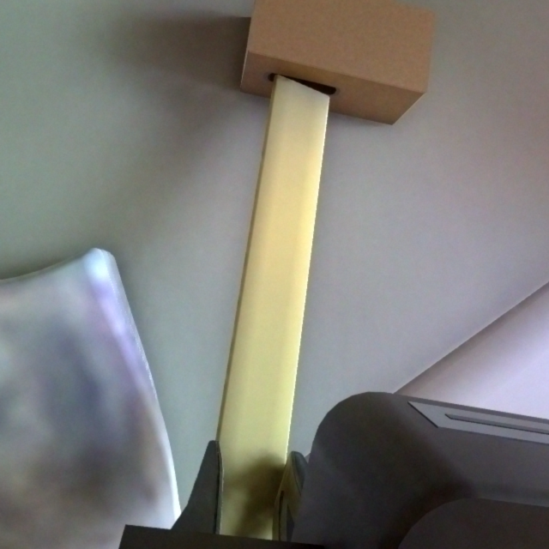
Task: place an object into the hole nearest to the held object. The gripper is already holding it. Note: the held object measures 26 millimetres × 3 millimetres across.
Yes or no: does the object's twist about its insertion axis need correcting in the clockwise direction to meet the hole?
No
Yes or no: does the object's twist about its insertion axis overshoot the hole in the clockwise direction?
Yes
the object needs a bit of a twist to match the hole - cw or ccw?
ccw
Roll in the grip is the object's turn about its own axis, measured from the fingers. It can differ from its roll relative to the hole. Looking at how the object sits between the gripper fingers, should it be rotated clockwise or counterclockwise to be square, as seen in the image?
Counterclockwise
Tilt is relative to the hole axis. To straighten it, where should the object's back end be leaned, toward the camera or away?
It should be leaned away from the camera.
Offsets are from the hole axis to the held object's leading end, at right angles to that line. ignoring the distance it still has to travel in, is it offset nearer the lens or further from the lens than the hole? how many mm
nearer the lens, 2 mm
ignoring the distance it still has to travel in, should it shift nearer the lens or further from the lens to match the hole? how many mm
further from the lens, 2 mm
